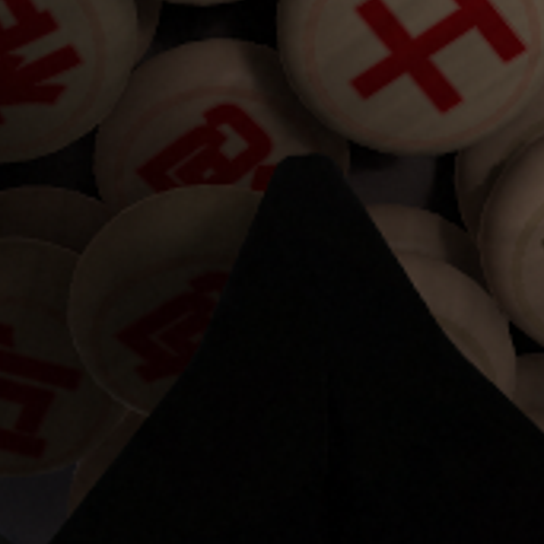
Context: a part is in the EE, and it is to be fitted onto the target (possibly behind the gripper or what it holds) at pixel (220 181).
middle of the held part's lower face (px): (213, 274)
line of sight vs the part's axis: 47°
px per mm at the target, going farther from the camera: 8.4
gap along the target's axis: 9 mm
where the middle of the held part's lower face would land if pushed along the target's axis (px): (216, 216)
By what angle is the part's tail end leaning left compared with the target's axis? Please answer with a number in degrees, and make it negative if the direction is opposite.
0
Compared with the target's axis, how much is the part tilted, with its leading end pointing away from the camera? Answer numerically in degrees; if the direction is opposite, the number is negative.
-8
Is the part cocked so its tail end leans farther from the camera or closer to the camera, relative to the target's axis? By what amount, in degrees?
farther, 8°
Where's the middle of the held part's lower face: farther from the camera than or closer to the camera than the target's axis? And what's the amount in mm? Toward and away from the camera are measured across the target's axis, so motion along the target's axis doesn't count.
farther, 4 mm
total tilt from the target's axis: 8°
